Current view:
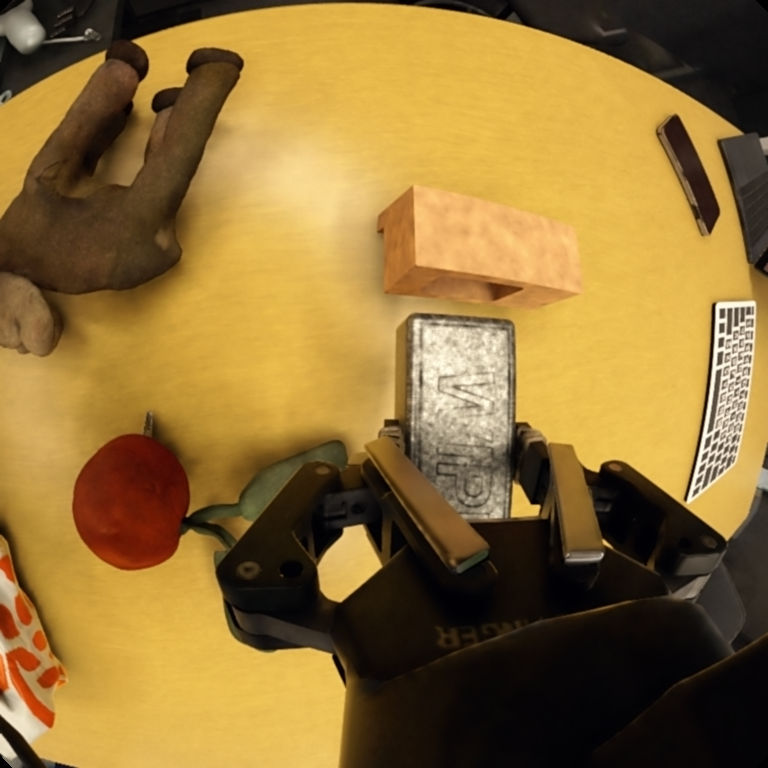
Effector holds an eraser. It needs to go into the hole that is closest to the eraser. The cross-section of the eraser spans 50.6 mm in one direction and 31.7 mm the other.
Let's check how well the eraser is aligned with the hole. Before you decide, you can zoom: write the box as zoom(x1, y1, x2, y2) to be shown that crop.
zoom(220, 150, 680, 610)
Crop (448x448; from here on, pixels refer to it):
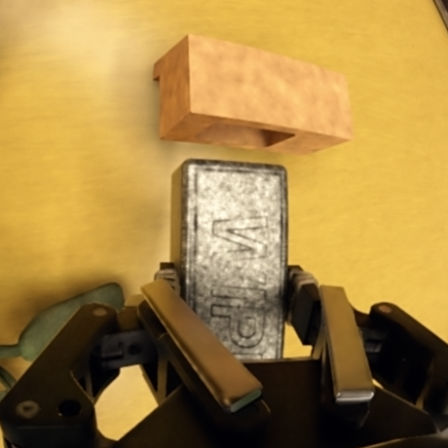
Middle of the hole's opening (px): (244, 136)
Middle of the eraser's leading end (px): (227, 166)
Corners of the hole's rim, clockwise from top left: (190, 139), (214, 121), (298, 134), (266, 147)
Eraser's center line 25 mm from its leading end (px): (228, 218)
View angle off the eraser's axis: 78°
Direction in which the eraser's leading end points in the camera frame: [0.01, -1.00, 0.04]
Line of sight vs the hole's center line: 74°
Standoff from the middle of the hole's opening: 23.5 mm
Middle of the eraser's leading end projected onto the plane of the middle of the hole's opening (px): (225, 119)
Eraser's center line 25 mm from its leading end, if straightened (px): (228, 218)
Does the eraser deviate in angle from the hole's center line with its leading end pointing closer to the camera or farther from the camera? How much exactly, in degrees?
0°
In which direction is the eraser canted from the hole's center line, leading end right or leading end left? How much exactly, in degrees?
1° right
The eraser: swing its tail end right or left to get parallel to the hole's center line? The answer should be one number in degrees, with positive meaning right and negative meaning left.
1
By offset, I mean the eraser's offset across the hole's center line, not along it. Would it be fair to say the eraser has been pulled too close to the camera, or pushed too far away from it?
pulled
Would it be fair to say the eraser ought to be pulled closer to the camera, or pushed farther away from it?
pushed
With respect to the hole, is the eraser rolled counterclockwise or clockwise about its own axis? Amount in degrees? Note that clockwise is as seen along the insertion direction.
8° counterclockwise
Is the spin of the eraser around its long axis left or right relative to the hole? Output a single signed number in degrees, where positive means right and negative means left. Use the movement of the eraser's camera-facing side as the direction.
-8
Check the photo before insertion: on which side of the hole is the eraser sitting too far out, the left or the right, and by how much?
The left, 9.1 mm
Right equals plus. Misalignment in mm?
-9.1 mm
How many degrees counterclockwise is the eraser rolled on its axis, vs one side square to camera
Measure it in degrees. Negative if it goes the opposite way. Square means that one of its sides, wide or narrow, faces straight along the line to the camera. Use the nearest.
-19
